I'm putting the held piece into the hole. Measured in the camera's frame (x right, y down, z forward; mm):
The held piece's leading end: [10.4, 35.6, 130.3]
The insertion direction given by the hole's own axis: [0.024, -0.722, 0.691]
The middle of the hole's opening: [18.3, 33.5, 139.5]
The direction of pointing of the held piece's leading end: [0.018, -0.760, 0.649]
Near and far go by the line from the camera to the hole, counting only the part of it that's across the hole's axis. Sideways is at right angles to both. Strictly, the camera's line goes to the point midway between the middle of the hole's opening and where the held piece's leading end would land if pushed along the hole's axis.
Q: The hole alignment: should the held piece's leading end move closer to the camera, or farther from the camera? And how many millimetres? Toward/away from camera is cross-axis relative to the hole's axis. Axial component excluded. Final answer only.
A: Farther, 5.9 mm
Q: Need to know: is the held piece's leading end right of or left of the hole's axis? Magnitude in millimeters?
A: Left, 7.1 mm
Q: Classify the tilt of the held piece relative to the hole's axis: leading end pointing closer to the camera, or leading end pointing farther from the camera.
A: Closer
